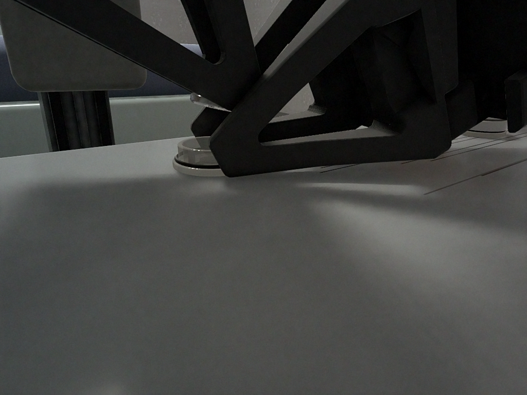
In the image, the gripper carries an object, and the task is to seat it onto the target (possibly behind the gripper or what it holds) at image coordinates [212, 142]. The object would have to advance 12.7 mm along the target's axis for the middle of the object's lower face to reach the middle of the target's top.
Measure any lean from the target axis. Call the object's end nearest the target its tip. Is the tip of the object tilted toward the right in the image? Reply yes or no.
no

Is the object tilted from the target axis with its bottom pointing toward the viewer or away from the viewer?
Toward
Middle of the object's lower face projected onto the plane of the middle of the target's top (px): (218, 142)
